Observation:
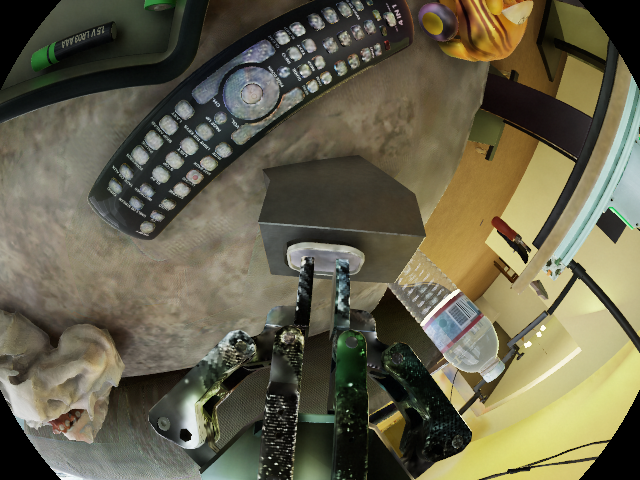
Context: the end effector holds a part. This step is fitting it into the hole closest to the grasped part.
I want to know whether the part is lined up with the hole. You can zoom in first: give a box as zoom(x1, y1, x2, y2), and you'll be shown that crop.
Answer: zoom(220, 190, 400, 370)
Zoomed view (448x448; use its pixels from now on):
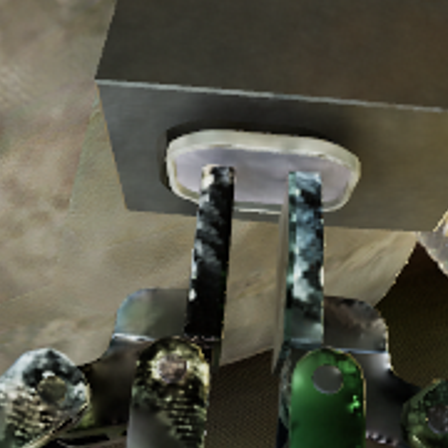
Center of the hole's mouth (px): (249, 170)
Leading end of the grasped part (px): (262, 169)
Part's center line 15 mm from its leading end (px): (256, 235)
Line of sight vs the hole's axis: 58.5°
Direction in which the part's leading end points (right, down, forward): [0.08, -0.88, 0.47]
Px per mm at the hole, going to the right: 4.4
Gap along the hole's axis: 3.2 mm
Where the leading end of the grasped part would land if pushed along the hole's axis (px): (262, 157)

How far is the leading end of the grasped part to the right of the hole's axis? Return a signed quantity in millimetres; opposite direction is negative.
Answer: 2.9

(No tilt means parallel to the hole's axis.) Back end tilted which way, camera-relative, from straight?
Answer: Away from the camera.

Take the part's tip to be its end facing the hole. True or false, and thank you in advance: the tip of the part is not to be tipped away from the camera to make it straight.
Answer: False

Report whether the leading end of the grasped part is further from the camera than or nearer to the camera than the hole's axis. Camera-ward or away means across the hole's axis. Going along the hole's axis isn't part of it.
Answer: Nearer

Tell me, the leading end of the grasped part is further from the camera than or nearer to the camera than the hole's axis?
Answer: Nearer

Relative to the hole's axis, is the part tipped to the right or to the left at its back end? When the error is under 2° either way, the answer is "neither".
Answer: neither
